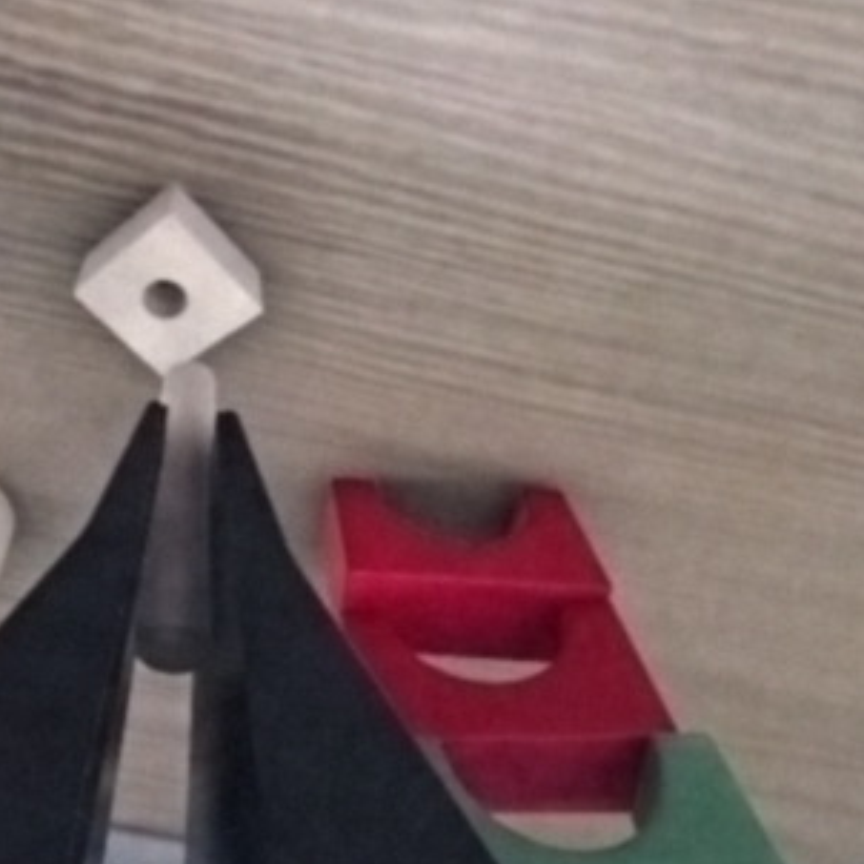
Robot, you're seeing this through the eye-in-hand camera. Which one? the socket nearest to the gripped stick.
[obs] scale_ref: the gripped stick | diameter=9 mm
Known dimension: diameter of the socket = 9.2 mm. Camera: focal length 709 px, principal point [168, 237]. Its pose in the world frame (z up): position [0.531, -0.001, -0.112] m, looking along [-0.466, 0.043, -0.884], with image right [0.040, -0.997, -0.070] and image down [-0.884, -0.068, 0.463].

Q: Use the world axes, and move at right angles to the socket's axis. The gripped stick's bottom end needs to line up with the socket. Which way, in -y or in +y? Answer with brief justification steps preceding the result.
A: Move right ≈ -6.4 mm, along [-0.04, -1.00, 0.00]
Move away from the camera ≈ 2.4 mm, along [-1.00, 0.04, 0.00]
y: -6.4 × -1.0 + 2.4 × 0.04 = 6.5 mm
Answer: +y
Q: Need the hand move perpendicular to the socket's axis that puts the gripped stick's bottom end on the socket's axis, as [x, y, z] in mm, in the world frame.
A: [-2.1, 6.4, 0.0]
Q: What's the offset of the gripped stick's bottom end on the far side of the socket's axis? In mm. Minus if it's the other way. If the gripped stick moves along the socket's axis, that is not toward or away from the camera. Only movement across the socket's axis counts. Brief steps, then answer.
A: Leading end at [189, 380], socket at [164, 301]
Gap along the axis ≈ 28.0 mm
Pushed straight in, it lands at [195, 294]
Its miss has a component of 9.6 px towards the camera
Scale that way ≈ 4.02 px/mm
Offset = 9.6 / 4.02 = 2.4 mm
Answer: -2.4
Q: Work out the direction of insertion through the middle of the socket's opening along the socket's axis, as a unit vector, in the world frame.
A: [0.00, 0.00, -1.00]
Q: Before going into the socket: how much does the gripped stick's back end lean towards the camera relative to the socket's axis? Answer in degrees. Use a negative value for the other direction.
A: 1
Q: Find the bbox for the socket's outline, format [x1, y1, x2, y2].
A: [142, 281, 186, 319]
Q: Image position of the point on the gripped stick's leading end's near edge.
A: [192, 359]
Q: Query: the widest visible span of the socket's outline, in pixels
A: 45
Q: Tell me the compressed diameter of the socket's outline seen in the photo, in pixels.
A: 38
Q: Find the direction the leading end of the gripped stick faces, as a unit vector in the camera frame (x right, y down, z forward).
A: [0.07, -0.45, 0.89]
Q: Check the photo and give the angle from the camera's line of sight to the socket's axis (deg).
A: 33
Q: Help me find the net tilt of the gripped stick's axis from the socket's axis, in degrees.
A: 1
